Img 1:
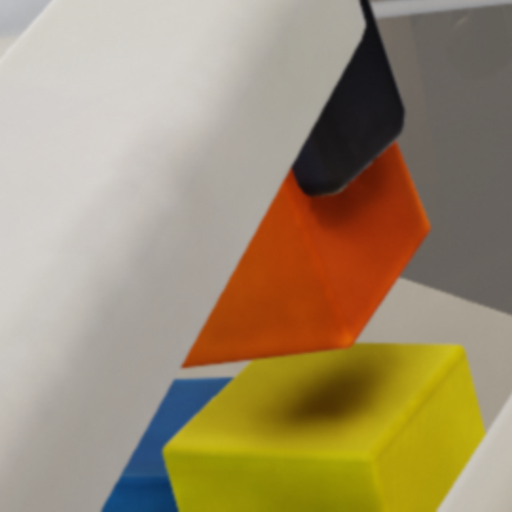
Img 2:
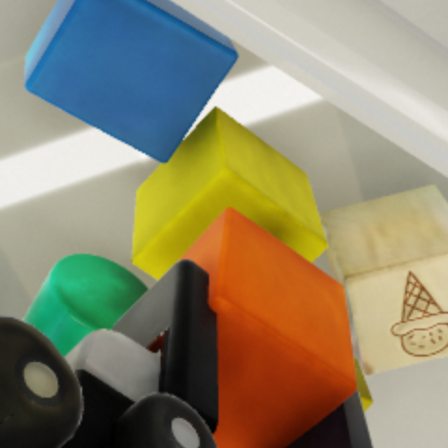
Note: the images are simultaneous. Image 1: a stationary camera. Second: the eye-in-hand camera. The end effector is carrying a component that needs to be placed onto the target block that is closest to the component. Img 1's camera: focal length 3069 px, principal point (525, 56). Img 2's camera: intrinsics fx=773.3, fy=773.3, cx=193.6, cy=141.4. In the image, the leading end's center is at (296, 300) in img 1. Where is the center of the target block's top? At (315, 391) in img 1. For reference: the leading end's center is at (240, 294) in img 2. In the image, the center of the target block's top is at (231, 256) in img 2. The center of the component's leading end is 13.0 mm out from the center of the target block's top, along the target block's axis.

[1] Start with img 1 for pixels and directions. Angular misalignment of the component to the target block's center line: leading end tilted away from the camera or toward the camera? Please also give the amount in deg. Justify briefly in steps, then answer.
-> Leading end at (296, 300)
10 mm back along its center line: (270, 232)
If it were straight, that would be at (279, 229)
The difference has a component of 0.6 px toward the camera
At about 2.89 px/mm, that's 0.6 / 2.89 = 0.2 mm
Its back end leans asin(0.2 / 10) = 1° that way, so its leading end points away from the camera
Final answer: away, 1°
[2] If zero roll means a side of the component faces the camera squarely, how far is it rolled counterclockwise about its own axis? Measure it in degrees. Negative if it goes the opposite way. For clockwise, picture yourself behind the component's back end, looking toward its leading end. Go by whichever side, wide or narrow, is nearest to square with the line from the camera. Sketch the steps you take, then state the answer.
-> Across its leading end, its midline runs from (199, 312) to (396, 287)
Square to the camera, that would run from (190, 342) to (401, 258)
So it's rolled about 32° clockwise
Final answer: -32
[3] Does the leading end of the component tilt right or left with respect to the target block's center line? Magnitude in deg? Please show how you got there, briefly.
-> Leading end at (296, 300)
10 mm back along its center line: (270, 232)
If it were straight, that would be at (279, 229)
The difference has a component of 10.3 px left
At about 7.93 px/mm, that's 10.3 / 7.93 = 1.3 mm
Its back end leans asin(1.3 / 10) = 7° that way, so its leading end points right
Final answer: right, 7°
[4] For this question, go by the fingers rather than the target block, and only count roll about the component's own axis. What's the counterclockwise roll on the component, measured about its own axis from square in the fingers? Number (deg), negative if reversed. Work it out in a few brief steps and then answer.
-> Across its leading end, its midline runs from (199, 312) to (396, 287)
Square in the fingers, that would run from (203, 308) to (392, 292)
So it's rolled about 5° counterclockwise
Final answer: +5
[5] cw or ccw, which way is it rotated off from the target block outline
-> ccw
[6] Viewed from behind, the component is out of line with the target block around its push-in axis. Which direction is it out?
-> Counterclockwise
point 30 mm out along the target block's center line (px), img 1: (266, 179)
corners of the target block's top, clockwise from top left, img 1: (157, 444), (267, 337), (469, 341), (369, 451)
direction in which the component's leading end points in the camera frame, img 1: [0.31, 0.88, 0.36]
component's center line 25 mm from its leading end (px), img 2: (236, 387)
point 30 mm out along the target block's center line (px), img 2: (249, 354)
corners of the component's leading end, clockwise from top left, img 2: (228, 202), (348, 284), (249, 375), (135, 304)
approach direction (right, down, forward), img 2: [-0.06, -0.44, 0.90]
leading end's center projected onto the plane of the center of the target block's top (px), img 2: (233, 256)
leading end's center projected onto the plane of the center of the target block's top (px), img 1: (317, 391)
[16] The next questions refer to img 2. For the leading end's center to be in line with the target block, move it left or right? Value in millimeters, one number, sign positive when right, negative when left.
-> -0.3
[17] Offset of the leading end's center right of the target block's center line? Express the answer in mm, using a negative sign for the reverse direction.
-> +0.3
